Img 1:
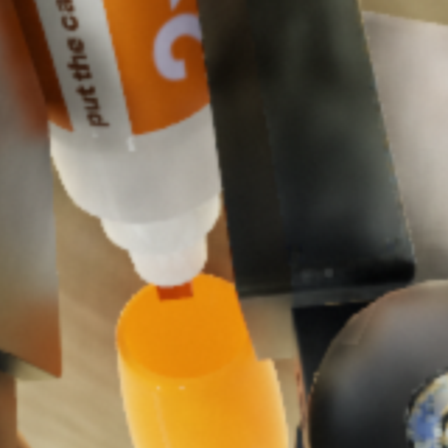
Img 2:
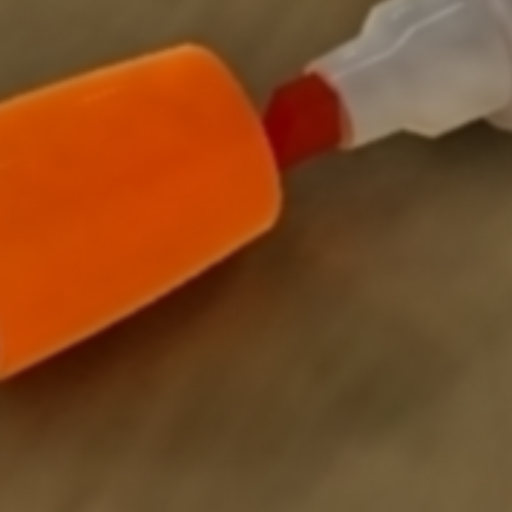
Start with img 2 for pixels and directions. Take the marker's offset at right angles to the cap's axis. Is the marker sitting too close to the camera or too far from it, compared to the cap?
Too far
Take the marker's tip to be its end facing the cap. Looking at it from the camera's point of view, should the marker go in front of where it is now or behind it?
front
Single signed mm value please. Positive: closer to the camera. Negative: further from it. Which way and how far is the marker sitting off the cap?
-2.5
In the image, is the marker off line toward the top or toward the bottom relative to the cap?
Toward the bottom
